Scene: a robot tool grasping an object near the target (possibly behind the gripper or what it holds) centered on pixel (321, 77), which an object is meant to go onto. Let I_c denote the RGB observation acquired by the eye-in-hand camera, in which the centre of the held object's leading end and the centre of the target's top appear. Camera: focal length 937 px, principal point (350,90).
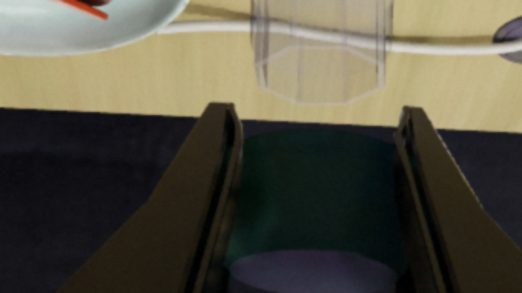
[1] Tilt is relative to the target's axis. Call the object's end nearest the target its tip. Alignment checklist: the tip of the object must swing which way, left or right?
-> left
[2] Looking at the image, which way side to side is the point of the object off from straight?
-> Right
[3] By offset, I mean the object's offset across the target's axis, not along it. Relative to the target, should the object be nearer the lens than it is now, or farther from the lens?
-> Farther
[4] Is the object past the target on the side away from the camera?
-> No
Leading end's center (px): (319,167)
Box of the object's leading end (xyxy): [225, 128, 413, 199]
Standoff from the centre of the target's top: 18.8 mm
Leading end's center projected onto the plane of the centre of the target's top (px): (321,69)
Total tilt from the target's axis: 2°
